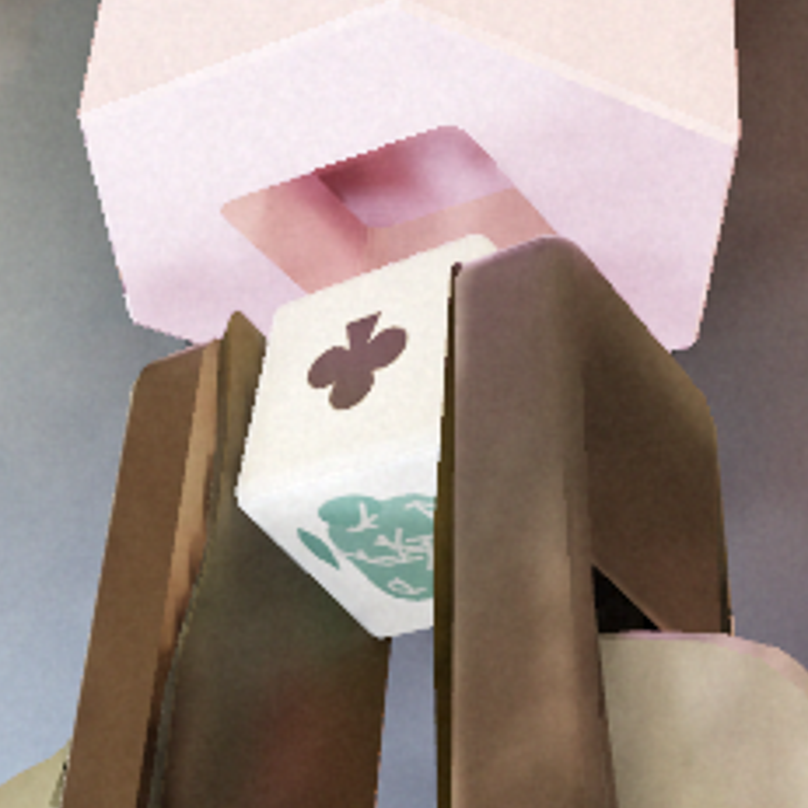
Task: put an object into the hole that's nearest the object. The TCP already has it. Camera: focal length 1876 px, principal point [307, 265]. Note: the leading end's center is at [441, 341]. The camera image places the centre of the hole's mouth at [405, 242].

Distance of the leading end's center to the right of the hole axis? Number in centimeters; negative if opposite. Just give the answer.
0.3
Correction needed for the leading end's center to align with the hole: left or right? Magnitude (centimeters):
Left, 0.3 cm
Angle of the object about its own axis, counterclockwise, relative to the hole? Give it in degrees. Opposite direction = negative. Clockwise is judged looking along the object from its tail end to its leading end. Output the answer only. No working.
1.9
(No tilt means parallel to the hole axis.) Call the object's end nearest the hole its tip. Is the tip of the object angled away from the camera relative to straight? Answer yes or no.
yes
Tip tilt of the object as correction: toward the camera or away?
As correction, the tip should be tilted 9.0° toward the camera.
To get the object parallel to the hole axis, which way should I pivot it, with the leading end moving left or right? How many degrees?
Left, 3.8°
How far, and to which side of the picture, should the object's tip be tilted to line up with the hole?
3.8° to the left
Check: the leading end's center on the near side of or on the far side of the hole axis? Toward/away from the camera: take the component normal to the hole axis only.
Far side
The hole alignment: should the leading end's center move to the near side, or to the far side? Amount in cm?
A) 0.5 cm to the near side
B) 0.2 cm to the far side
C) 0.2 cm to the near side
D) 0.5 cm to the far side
C
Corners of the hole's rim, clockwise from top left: [206, 203], [458, 121], [599, 280], [362, 343]
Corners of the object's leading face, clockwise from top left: [265, 296], [485, 220], [615, 386], [403, 446]
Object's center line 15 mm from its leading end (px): [413, 536]
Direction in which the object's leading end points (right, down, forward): [0.16, -0.72, 0.67]
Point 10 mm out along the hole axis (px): [396, 375]
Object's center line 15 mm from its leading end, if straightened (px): [429, 558]
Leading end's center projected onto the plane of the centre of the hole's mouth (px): [446, 261]
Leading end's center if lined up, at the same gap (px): [400, 323]
